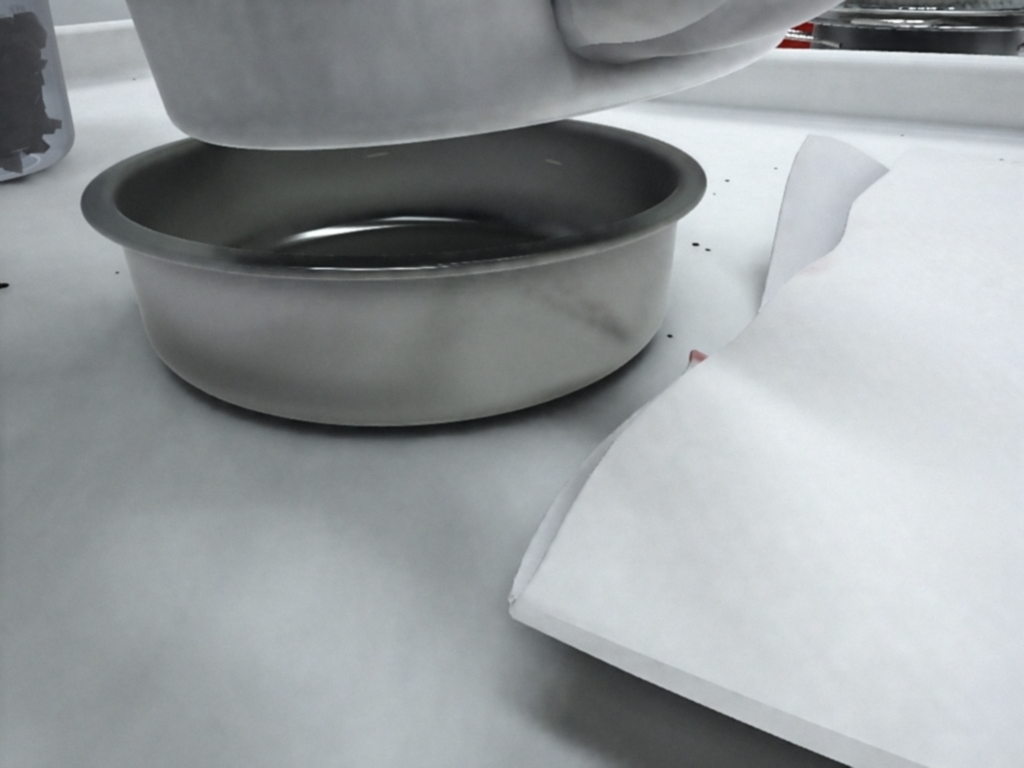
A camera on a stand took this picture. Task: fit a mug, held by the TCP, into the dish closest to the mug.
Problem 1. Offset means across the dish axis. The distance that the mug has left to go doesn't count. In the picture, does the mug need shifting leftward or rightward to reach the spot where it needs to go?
It needs shifting leftward.
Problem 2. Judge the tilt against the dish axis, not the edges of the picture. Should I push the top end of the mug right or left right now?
Right
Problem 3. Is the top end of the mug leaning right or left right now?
Left
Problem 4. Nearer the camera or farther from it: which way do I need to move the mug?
Farther from it.
